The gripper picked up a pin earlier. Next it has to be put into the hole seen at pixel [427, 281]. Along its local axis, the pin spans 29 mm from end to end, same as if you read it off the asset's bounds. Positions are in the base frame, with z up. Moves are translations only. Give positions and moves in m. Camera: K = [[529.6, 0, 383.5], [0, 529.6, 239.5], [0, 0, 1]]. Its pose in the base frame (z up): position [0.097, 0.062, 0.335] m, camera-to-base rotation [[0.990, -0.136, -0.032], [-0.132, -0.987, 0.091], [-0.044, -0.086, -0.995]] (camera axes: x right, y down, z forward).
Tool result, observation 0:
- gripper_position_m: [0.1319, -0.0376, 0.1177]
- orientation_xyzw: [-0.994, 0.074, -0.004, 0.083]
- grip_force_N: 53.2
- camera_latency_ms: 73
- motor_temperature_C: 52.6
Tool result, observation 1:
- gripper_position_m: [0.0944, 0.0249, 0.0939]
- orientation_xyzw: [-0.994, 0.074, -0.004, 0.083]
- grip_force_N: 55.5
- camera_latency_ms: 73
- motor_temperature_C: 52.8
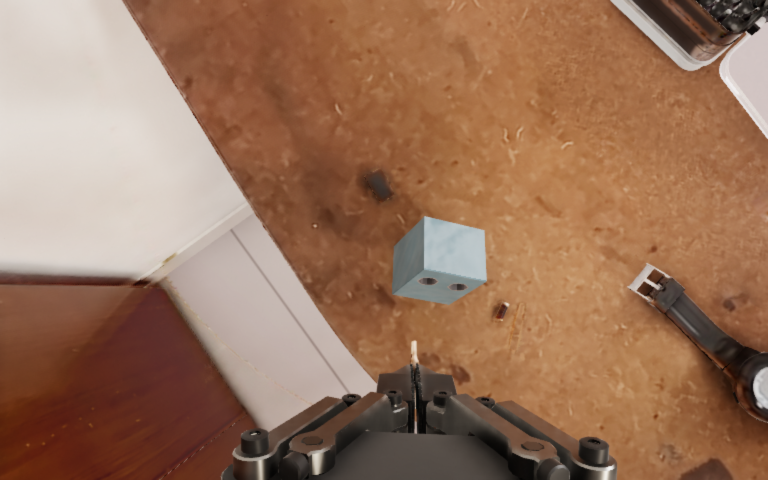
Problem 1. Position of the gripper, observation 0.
[0.1319, -0.0376, 0.1177]

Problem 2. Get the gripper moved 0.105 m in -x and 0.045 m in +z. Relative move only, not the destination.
[-0.1050, 0.0000, 0.0450]
